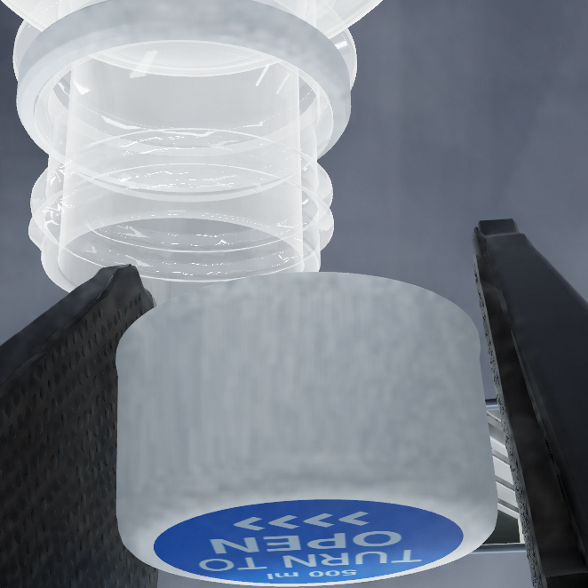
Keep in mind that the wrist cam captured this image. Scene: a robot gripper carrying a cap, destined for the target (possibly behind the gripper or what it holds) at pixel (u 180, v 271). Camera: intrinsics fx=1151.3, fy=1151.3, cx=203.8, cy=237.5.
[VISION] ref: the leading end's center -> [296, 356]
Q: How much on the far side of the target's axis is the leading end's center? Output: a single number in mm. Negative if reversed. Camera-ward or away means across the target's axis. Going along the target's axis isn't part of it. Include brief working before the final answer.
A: Leading end at [296, 356], target at [180, 271]
Gap along the axis ≈ 7.6 mm
Pushed straight on, it lands at [293, 275]
Its miss has a component of 3.8 px farther from the camera
Scale that way ≈ 4.32 px/mm
Offset = 3.8 / 4.32 = 0.9 mm
Answer: 0.9
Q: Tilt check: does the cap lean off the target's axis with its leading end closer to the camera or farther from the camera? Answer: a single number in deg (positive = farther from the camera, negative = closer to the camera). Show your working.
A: If it were straight, the cap would be seen about 71° from end-on
It's seen about 66° from end-on
Its rear end leans 71 - 66 = 5° closer to the camera, so its leading end points farther from the camera
Answer: 5
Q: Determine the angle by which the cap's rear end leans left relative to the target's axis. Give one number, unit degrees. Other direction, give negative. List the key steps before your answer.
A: Leading end at [296, 356]
10 mm back along its center line: [302, 467]
If it were straight, that would be at [299, 471]
The difference has a component of 2.9 px right
At about 12.13 px/mm, that's 2.9 / 12.13 = 0.2 mm
Its rear end leans asin(0.2 / 10) = 1° that way, so its leading end points left
Answer: -1
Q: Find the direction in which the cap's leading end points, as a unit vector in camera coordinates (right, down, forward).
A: [-0.01, -0.86, 0.50]
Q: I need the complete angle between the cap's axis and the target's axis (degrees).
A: 6
